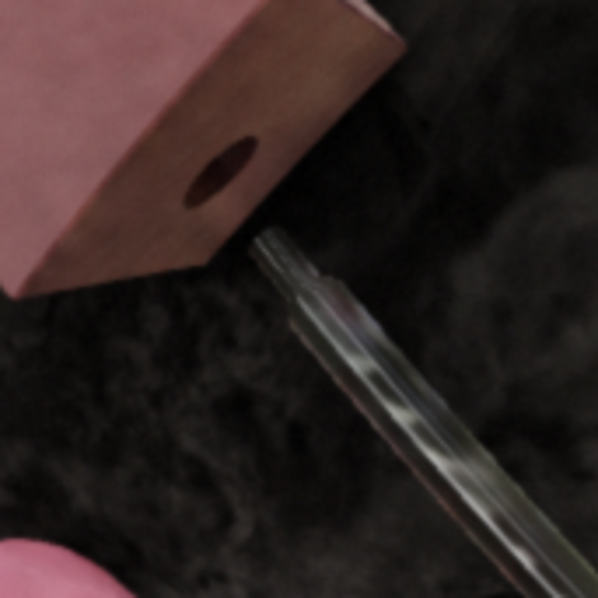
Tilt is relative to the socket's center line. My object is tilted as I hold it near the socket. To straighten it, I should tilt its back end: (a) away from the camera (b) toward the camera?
a

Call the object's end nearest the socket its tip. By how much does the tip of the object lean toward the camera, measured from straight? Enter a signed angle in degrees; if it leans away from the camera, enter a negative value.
-6°

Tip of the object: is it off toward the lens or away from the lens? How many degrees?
Away from the lens, 6°

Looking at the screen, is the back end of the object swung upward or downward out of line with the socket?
downward

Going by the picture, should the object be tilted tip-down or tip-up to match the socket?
tip-down

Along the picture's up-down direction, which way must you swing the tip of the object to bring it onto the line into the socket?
Downward

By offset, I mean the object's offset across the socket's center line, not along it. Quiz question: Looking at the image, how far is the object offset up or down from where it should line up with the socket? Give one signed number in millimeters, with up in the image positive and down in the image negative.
-2.0 mm

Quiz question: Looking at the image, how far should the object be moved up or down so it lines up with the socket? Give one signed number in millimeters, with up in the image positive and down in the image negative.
+2.0 mm

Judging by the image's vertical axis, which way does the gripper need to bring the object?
Up
